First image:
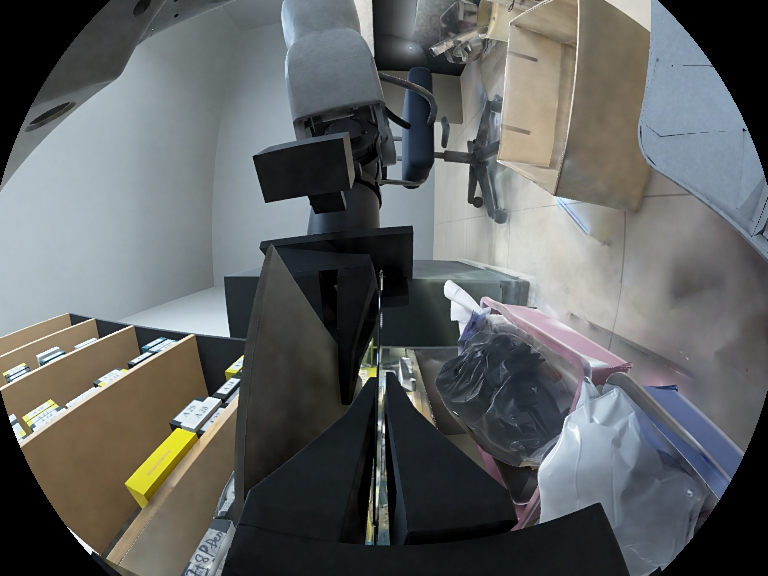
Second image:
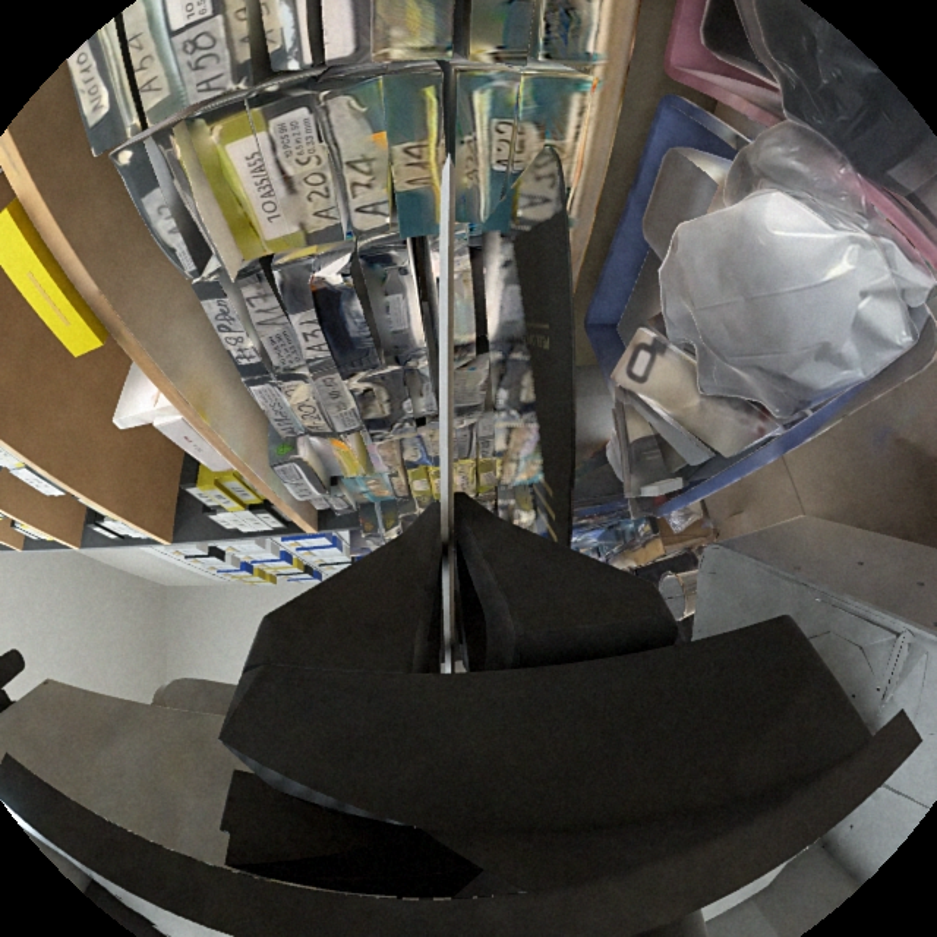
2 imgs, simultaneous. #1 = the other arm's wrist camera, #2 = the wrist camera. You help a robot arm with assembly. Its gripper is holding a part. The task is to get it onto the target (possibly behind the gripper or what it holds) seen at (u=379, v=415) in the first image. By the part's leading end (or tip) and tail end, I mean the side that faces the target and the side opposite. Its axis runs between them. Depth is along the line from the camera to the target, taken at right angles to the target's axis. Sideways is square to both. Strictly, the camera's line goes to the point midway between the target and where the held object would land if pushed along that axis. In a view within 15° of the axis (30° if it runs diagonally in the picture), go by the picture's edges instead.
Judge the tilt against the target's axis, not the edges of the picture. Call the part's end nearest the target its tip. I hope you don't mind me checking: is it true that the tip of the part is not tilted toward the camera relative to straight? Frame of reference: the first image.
No
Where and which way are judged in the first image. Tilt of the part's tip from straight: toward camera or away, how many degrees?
Toward, 5.1°
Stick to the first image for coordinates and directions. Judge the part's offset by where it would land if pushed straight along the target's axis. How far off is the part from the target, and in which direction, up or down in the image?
2.8 mm down
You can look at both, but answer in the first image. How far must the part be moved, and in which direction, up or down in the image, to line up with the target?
2.8 mm up
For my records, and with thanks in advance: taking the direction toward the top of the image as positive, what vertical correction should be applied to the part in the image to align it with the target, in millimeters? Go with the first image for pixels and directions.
+2.8 mm
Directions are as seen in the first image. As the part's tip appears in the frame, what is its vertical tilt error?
Tip tilted up
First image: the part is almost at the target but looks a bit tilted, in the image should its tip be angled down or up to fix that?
its tip should be angled down.
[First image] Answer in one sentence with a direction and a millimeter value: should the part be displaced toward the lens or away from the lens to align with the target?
It should be displaced 8.7 mm away from the lens.
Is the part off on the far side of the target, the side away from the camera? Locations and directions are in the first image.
No
